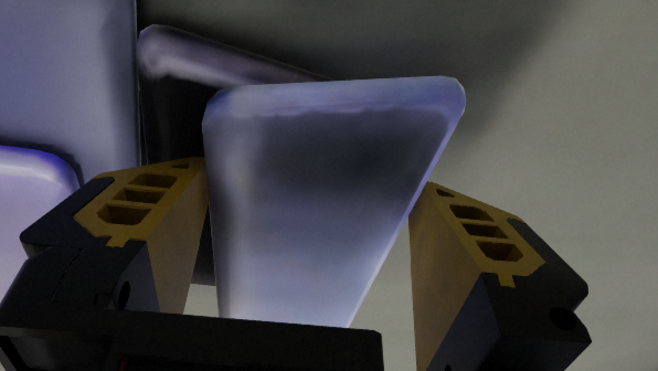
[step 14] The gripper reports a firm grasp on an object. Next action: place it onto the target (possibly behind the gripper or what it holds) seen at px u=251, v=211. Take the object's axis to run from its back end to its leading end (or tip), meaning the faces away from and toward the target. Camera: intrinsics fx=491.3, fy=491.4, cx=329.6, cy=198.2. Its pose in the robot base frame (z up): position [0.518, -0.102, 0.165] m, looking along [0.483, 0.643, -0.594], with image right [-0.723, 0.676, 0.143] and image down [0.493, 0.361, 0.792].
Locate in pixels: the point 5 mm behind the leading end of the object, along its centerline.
(294, 250)

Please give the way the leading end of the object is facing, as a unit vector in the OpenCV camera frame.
[0.03, -0.77, 0.64]

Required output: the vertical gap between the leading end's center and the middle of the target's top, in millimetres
11.8 mm

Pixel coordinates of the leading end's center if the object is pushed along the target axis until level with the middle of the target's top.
(292, 216)

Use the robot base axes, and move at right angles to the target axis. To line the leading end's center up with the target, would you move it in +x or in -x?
+x

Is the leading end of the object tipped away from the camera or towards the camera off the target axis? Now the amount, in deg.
Away, 3°

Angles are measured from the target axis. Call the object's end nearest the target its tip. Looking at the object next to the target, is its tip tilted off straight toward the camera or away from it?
Its tip is tilted off away from the camera.

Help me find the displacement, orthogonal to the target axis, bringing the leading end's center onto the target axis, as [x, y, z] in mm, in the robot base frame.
[7.2, -15.8, 0.0]

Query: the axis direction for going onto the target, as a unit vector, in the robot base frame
[0.00, 0.00, -1.00]

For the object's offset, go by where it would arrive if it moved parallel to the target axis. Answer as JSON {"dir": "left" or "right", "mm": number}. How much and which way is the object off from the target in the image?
{"dir": "right", "mm": 16.3}

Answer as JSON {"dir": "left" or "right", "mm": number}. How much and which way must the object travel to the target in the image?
{"dir": "left", "mm": 16.3}

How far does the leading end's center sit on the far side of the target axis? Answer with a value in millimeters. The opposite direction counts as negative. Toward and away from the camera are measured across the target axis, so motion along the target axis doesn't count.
6.0

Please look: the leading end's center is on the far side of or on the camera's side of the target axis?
Far side

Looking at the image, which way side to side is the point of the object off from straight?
Right
